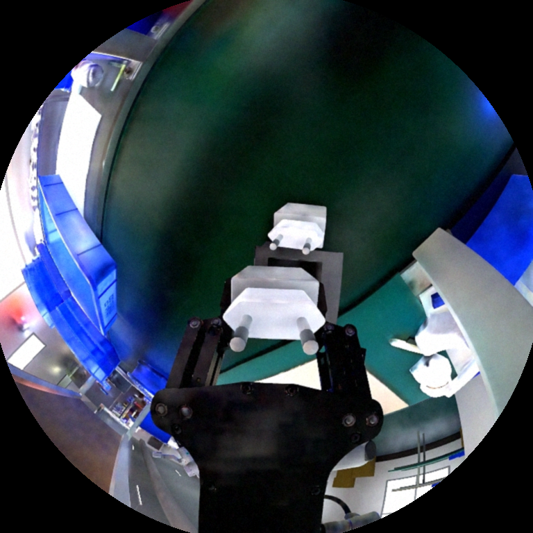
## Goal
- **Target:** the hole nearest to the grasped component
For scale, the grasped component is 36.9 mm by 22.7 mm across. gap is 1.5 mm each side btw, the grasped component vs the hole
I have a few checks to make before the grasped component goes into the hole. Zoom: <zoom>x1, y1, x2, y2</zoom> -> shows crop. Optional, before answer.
<zoom>200, 180, 390, 370</zoom>
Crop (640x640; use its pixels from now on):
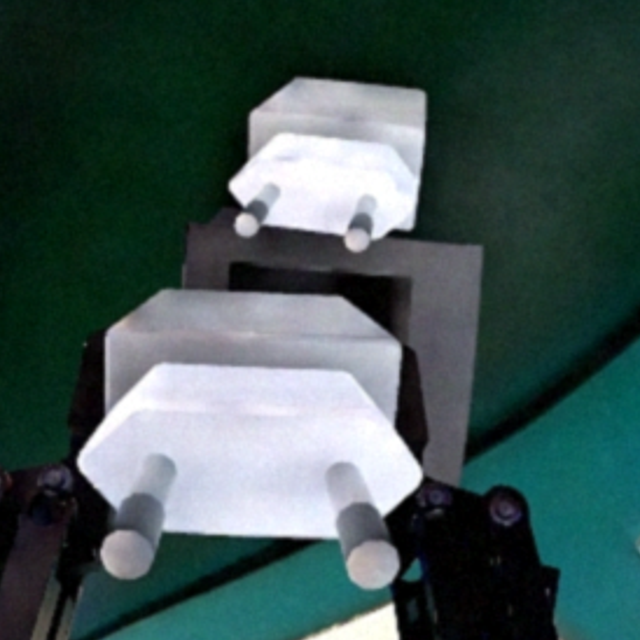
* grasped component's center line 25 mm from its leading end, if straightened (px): (254, 365)
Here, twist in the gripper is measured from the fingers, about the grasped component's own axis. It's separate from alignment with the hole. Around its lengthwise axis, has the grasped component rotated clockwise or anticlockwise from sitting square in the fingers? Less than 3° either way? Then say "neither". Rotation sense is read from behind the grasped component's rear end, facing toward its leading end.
neither
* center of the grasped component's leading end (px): (250, 349)
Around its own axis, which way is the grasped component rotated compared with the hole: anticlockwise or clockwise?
anticlockwise
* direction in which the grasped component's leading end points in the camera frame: [0.04, -0.10, 0.99]
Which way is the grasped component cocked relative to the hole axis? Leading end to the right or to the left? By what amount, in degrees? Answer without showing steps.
1.5° right
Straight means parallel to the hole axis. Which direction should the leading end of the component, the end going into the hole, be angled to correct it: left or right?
left
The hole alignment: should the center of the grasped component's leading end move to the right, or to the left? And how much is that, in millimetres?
14.6 mm right
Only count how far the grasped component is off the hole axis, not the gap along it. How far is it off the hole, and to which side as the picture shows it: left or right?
14.6 mm to the left
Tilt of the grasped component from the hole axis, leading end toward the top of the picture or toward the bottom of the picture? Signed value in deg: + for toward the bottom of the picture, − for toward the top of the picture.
-4.9
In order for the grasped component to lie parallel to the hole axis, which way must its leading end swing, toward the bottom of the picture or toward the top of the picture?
down
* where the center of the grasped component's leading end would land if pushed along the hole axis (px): (249, 345)
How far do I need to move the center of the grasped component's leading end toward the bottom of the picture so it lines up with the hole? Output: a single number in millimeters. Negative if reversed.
-3.7
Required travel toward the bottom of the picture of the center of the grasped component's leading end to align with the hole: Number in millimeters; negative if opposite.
-3.7
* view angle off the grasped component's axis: 10.9°
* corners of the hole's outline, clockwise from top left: (228, 260), (413, 273), (403, 391), (219, 381)
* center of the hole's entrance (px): (318, 327)
